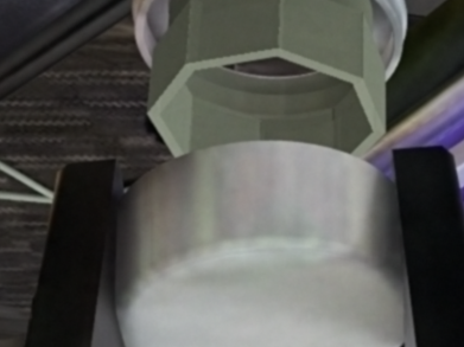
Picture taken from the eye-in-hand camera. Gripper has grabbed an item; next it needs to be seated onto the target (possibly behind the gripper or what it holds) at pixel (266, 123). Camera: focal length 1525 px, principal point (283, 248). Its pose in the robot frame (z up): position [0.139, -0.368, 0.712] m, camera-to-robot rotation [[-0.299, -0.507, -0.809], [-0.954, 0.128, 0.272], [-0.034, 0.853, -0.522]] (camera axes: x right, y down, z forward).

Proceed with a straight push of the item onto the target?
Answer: Not yet. Tilt the item's rear end 5° to the left, pivoting on its leading end. Move the item 1.5 mm away from the viewer. Then slide it straight on.
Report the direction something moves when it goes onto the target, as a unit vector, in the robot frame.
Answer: [0.00, 0.00, -1.00]
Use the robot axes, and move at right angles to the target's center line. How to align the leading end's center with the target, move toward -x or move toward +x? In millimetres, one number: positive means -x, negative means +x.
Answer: 1.5
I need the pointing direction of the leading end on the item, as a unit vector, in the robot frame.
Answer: [0.01, 0.09, -1.00]
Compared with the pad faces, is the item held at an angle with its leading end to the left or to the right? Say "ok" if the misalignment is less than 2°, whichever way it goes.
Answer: ok
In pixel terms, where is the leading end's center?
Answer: (260, 227)
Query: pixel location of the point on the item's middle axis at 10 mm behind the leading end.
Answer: (264, 301)
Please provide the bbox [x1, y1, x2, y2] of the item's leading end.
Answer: [110, 139, 408, 302]
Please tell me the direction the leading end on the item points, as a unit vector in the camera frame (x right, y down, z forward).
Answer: [-0.05, -0.85, 0.53]
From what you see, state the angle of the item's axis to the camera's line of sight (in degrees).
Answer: 57
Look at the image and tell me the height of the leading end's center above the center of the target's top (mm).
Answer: 16.1
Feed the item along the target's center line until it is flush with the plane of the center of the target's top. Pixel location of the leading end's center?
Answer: (265, 115)
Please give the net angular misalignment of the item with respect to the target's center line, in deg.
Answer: 5
